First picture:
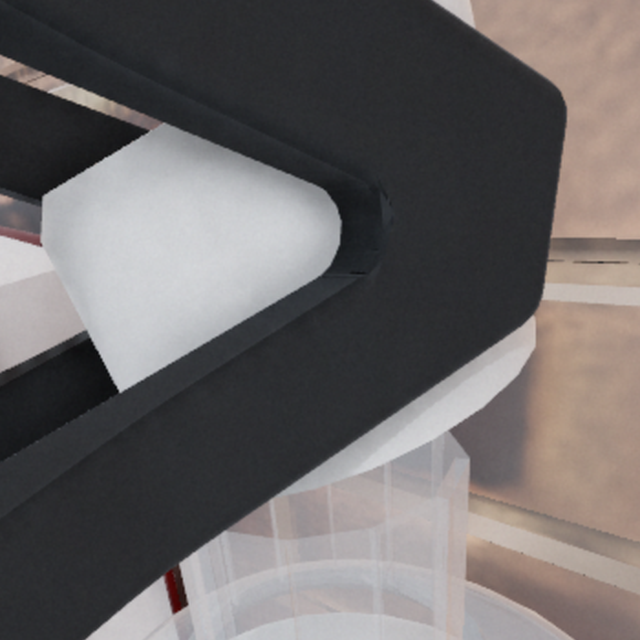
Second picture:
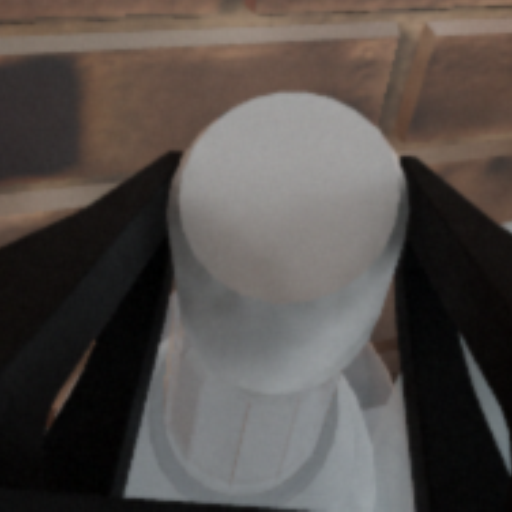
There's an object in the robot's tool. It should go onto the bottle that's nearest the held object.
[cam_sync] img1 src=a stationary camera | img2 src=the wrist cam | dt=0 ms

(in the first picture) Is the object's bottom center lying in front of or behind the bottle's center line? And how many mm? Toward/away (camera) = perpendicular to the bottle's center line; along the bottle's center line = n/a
0.6 mm in front

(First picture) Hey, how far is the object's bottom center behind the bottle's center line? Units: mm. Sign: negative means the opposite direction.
-0.6

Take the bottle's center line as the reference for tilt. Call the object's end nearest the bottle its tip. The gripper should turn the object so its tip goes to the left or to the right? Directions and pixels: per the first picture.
So the tip goes to the left.

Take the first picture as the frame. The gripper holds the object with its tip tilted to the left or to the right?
The tip is tilted to the right.

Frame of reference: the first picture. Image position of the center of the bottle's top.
(306, 465)

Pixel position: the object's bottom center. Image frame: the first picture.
(329, 394)

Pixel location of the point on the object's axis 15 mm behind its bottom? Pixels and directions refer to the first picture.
(275, 254)

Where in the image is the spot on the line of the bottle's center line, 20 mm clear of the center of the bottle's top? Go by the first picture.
(288, 278)

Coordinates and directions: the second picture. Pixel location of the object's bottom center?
(282, 273)

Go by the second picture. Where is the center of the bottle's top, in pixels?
(264, 313)

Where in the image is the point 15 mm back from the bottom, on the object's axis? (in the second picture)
(285, 233)

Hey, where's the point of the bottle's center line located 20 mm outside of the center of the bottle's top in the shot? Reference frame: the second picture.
(281, 237)

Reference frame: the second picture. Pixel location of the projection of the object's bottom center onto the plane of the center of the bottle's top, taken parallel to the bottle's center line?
(275, 302)

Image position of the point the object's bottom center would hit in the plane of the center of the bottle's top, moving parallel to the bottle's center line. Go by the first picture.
(335, 464)

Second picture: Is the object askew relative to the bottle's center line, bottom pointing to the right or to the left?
Right

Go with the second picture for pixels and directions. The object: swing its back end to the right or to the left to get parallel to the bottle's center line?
Right
